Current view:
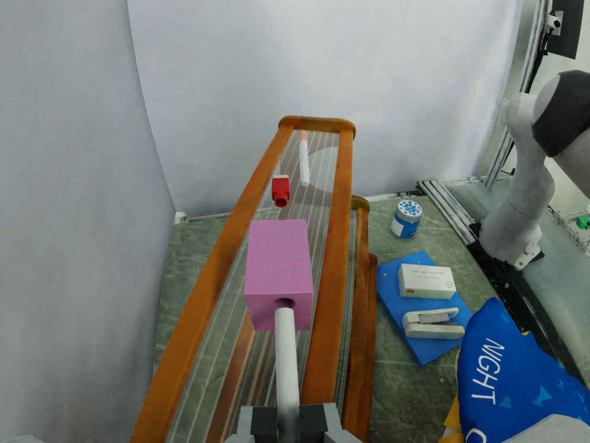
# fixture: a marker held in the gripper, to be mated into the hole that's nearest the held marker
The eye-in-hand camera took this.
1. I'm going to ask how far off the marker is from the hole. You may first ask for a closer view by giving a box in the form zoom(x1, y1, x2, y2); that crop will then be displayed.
zoom(220, 270, 340, 390)
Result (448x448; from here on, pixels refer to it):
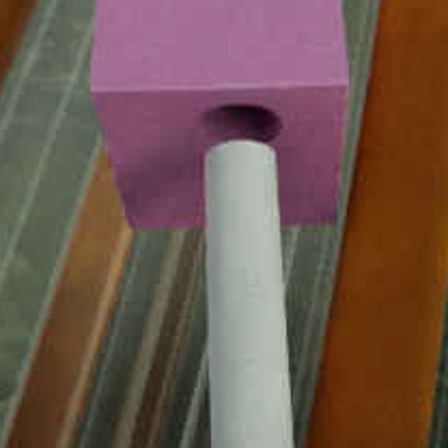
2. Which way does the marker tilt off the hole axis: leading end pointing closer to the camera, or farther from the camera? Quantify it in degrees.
0°
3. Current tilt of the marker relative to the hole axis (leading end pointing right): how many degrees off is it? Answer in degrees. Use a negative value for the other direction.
0
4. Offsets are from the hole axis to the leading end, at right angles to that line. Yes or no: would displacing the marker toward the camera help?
No
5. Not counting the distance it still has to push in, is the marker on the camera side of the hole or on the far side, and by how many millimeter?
On the camera side, 3.3 mm.
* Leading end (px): (240, 157)
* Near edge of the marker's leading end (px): (239, 140)
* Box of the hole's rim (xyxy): [193, 104, 282, 148]
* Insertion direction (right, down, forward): [-0.05, -0.67, 0.74]
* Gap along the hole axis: 6.8 mm
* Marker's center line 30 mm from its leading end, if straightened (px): (247, 366)
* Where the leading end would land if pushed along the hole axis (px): (239, 115)
